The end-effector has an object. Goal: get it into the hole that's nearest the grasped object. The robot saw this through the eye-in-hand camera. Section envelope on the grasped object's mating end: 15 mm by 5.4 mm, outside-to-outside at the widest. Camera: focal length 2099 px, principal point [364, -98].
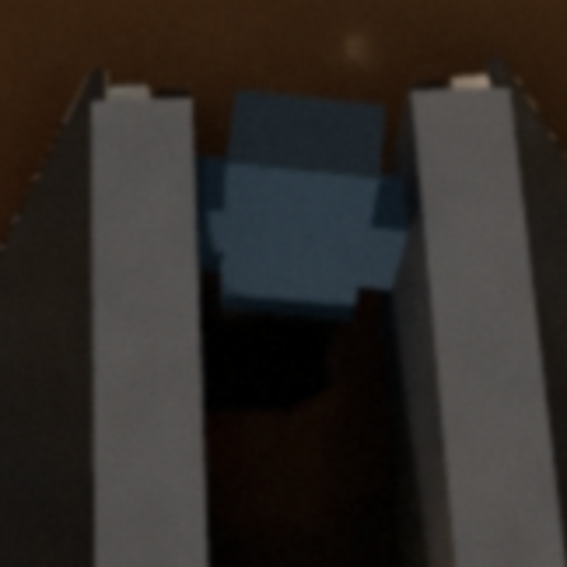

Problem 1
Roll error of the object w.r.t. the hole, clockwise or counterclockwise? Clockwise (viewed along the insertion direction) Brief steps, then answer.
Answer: Across its leading end, its midline runs from [224, 272] to [354, 285]
Matched to the hole, that would run from [224, 280] to [354, 276]
So it's rolled about 8° clockwise
Answer: Clockwise
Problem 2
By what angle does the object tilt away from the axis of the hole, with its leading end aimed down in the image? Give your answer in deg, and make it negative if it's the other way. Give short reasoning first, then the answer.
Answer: Leading end at [289, 278]
20 mm back along its center line: [304, 155]
If it were straight, that would be at [301, 184]
The difference has a component of 30.2 px up in the image
At about 15.77 px/mm, that's 30.2 / 15.77 = 1.9 mm
Its back end leans asin(1.9 / 20) = 5° that way, so its leading end points down in the image
Answer: +5
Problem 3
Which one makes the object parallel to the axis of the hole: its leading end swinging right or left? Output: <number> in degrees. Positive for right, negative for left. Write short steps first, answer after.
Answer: Leading end at [289, 278]
20 mm back along its center line: [304, 155]
If it were straight, that would be at [301, 184]
The difference has a component of 2.1 px right
At about 16.55 px/mm, that's 2.1 / 16.55 = 0.1 mm
Its back end leans asin(0.1 / 20) = 0° that way
Answer: 0
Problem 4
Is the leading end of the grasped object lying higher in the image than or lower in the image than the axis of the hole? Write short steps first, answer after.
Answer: Leading end at [289, 278], hole at [205, 345]
Gap along the axis ≈ 8.5 mm
Pushed straight in, it lands at [285, 312]
Its miss has a component of 35.2 px up in the image
Scale that way ≈ 13.71 px/mm
Offset = 35.2 / 13.71 = 2.6 mm
Answer: Higher
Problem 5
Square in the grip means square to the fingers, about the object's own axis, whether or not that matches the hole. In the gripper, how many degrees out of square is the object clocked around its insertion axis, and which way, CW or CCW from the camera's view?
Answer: 9° CW
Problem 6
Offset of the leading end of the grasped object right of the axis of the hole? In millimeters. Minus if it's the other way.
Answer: +5.7
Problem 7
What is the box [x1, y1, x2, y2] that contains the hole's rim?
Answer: [71, 279, 339, 414]
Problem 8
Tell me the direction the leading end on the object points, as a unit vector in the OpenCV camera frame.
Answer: [-0.07, 0.53, 0.85]
